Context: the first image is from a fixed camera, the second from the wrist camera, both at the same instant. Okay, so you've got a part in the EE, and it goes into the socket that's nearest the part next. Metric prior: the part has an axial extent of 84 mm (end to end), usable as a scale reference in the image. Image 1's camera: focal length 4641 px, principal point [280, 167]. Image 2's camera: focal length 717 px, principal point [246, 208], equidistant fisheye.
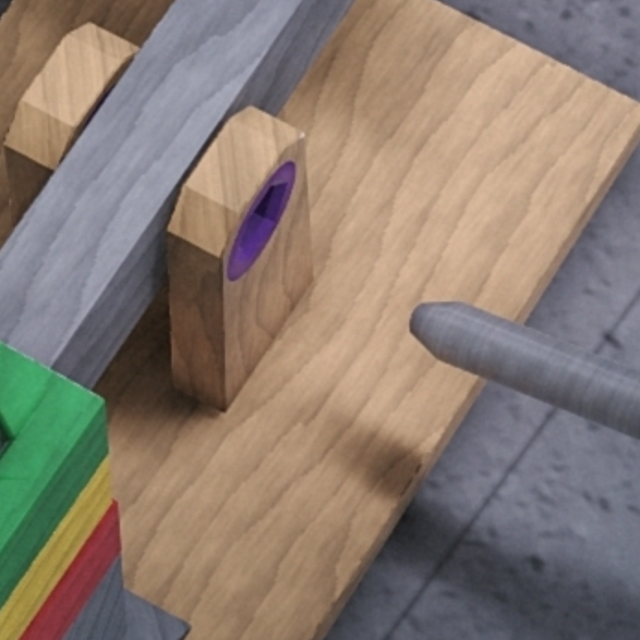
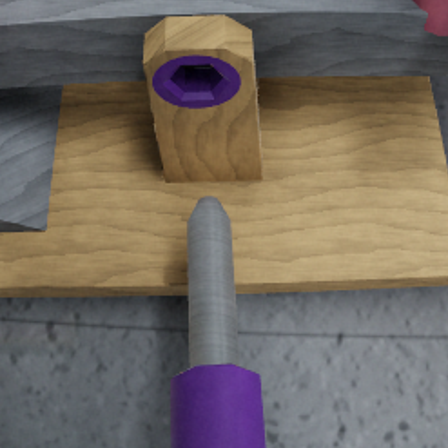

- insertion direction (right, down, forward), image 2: [-0.03, -0.89, 0.45]
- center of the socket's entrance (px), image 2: [196, 82]
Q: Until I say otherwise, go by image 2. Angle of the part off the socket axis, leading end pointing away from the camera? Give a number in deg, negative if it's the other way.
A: 11
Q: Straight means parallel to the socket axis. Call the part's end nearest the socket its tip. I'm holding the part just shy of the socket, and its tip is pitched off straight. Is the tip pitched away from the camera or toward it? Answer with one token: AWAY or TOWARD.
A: AWAY
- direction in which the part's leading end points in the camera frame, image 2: [-0.06, -0.79, 0.61]
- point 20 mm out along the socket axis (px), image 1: [398, 292]
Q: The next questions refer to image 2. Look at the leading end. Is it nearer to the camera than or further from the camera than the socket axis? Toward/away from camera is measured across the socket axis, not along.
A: further
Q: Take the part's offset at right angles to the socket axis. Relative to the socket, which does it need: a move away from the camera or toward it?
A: toward
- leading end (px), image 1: [415, 317]
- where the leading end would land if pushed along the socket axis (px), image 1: [267, 239]
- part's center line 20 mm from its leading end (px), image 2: [211, 294]
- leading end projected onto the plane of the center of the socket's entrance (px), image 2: [207, 106]
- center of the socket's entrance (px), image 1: [260, 220]
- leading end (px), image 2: [208, 202]
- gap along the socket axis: 22 mm
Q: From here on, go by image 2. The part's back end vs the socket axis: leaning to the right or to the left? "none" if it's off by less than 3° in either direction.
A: none
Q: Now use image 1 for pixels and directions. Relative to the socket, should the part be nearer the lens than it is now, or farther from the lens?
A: Nearer
